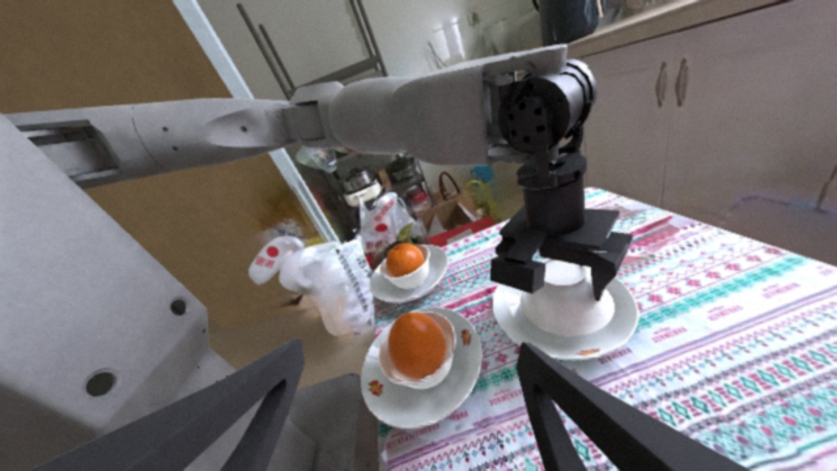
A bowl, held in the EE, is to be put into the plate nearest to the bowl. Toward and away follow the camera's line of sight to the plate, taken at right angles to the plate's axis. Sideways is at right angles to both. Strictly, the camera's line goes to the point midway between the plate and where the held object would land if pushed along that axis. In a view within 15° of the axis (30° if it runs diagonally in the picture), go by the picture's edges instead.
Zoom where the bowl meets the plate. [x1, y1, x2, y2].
[420, 150, 690, 420]
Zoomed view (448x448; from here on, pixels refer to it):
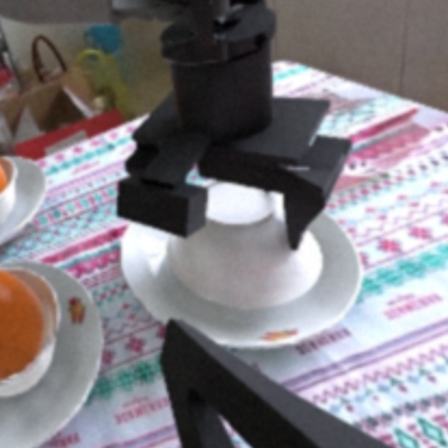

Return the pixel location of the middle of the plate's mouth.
[225, 248]

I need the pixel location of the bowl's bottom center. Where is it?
[238, 251]

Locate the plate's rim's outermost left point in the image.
[121, 247]

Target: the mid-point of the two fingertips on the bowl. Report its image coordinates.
[233, 229]

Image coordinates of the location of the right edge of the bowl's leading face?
[320, 252]

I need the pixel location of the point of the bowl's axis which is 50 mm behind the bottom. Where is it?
[234, 205]

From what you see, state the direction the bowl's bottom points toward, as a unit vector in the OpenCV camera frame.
[0.33, 0.82, 0.47]

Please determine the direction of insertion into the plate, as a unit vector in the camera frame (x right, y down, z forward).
[0.34, 0.82, 0.47]

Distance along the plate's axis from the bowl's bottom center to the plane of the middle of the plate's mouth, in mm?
Hard to tell from this far: probably 0 to 17 mm. A closer look would help.

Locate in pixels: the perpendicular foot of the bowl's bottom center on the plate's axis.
[225, 245]

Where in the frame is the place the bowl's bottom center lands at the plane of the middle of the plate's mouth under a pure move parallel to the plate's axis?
[238, 254]
